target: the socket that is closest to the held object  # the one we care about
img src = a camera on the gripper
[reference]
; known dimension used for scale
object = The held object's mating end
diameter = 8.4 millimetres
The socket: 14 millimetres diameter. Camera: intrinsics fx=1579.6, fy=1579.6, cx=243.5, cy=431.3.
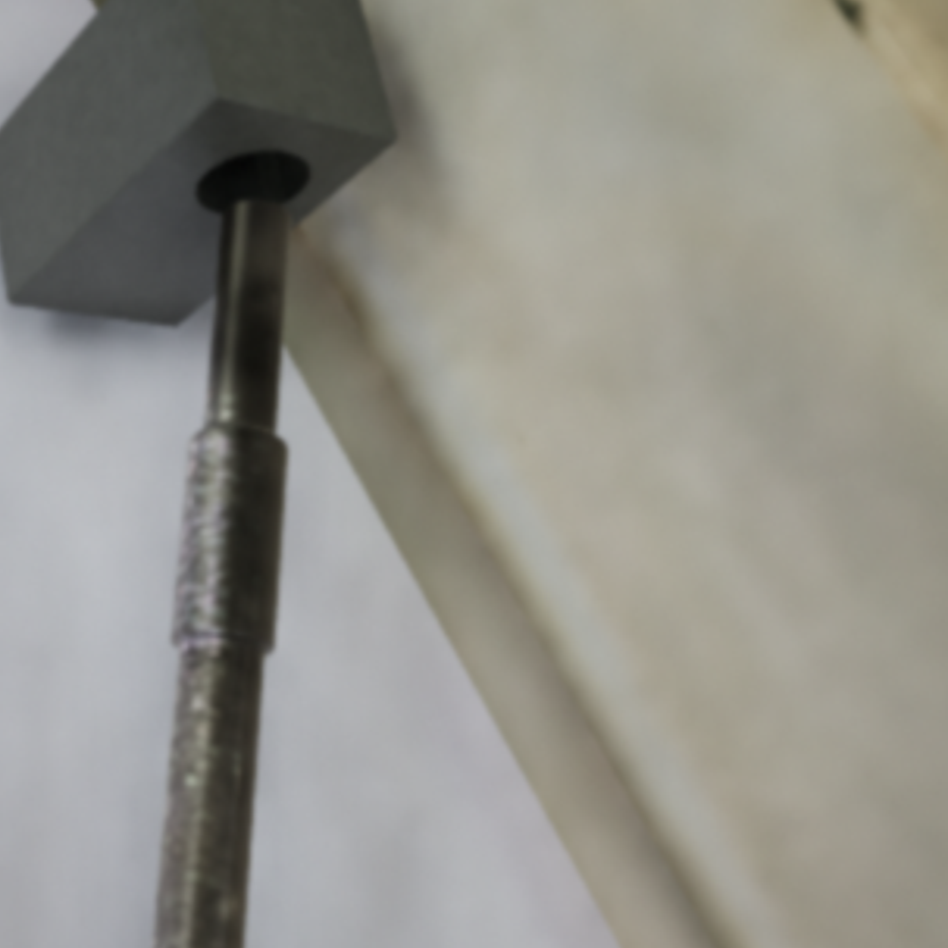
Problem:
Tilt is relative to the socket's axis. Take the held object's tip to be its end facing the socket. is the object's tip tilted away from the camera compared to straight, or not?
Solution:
yes
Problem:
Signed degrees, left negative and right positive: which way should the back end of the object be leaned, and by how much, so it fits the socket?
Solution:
+15°
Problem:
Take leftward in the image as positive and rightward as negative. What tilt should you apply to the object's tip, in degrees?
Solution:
15°
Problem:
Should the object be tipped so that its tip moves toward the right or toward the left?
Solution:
Its tip should move toward the left.
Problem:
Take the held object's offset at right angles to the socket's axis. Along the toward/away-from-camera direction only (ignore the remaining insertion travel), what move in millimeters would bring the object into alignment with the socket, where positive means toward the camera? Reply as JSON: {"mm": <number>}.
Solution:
{"mm": 2.8}
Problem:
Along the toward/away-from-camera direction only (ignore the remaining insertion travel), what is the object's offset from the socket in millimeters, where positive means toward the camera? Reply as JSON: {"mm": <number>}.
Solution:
{"mm": -2.8}
